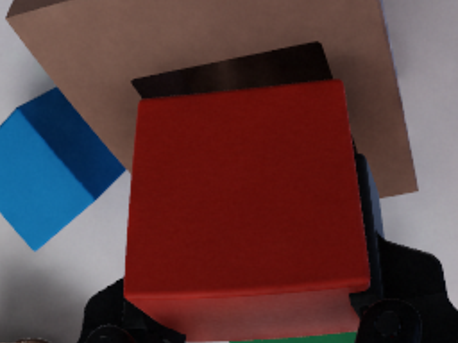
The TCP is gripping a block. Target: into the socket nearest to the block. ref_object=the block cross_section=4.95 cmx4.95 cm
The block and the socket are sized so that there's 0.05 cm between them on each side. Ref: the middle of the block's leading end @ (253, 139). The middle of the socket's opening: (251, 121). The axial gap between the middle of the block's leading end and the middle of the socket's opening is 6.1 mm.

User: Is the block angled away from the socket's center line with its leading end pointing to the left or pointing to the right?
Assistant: left
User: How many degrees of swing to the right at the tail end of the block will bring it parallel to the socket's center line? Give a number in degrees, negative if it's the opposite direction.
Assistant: -3
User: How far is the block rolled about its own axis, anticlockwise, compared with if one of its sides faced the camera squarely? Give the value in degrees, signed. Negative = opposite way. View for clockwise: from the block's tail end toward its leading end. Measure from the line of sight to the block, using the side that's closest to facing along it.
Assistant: 8
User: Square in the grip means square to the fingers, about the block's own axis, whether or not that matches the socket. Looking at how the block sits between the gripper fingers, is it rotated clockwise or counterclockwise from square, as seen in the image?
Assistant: Clockwise
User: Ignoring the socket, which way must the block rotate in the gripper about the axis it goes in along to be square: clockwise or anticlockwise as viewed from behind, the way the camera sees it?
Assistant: anticlockwise
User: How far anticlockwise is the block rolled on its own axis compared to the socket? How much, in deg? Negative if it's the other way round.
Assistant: -9
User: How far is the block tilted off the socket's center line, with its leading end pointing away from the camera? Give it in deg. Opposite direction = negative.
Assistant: -5
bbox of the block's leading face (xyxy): [136, 75, 347, 185]
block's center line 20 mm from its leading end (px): (255, 207)
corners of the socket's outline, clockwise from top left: (128, 79), (320, 40), (358, 154), (201, 180)
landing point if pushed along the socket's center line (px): (253, 121)
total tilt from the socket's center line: 6°
